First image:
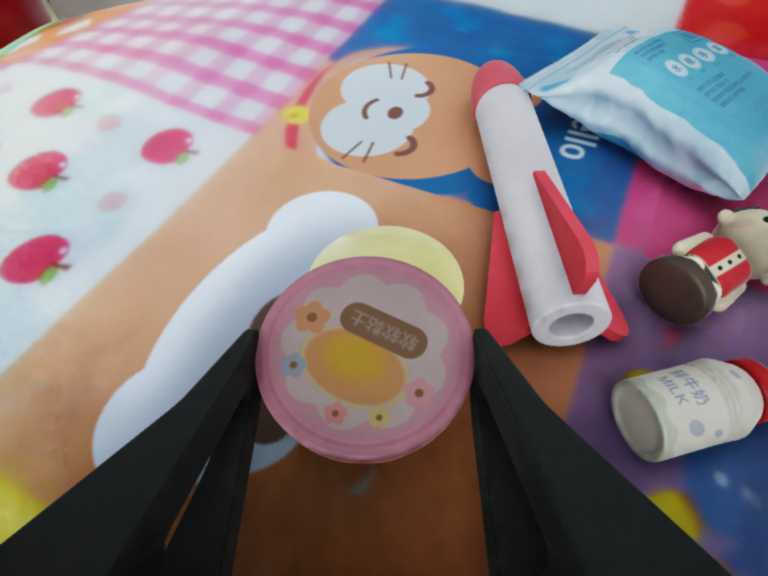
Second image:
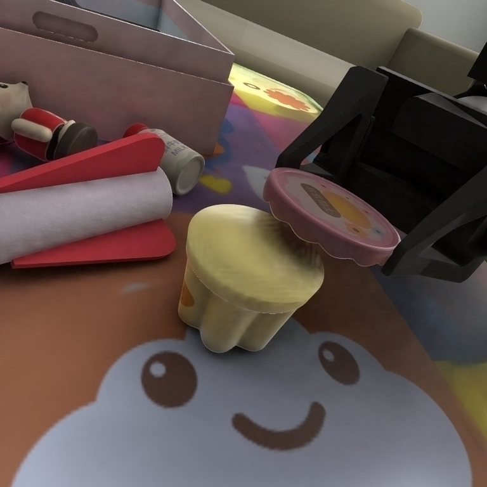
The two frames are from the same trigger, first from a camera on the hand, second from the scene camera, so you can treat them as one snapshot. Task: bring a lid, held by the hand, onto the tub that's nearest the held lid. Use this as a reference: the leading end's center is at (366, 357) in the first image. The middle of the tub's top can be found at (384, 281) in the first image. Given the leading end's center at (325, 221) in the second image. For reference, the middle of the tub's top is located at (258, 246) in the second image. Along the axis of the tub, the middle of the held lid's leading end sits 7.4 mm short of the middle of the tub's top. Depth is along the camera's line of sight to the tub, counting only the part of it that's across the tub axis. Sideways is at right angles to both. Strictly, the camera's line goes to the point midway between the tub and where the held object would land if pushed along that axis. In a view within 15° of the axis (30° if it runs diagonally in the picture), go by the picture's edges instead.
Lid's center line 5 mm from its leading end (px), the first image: (365, 350)
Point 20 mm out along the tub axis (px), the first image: (383, 240)
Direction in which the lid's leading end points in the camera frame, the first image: [0.01, 0.51, 0.86]
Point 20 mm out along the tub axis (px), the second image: (280, 201)
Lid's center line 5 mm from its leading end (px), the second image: (331, 211)
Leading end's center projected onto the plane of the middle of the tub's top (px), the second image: (317, 235)
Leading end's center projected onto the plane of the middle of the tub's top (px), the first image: (367, 370)

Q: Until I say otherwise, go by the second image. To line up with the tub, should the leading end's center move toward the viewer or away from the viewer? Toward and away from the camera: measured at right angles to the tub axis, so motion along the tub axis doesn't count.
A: Toward

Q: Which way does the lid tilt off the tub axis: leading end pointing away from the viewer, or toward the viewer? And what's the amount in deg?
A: 6° toward

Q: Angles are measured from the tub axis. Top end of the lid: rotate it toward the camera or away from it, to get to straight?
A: Toward
